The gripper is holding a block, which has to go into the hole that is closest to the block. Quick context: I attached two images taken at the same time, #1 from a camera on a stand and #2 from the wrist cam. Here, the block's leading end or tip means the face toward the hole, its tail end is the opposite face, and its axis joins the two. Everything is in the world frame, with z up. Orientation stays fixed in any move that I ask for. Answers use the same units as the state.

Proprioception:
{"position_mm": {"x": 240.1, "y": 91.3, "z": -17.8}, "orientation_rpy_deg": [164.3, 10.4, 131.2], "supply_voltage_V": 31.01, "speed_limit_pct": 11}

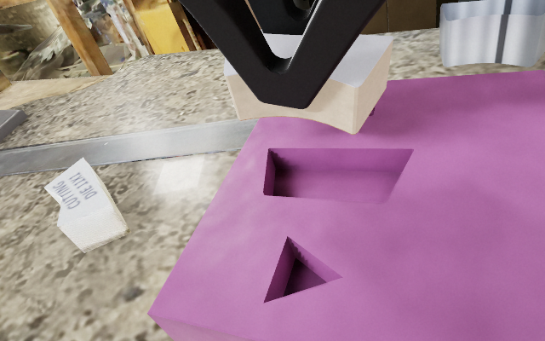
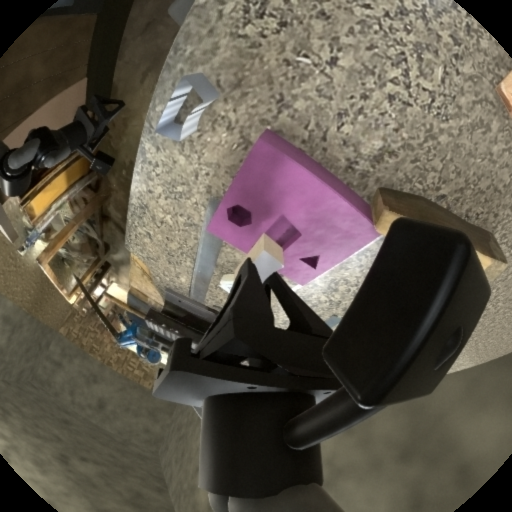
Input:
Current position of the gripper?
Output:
{"x": 240.1, "y": 91.3, "z": -17.8}
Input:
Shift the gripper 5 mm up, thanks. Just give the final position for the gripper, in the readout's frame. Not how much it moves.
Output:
{"x": 240.1, "y": 91.3, "z": -12.8}
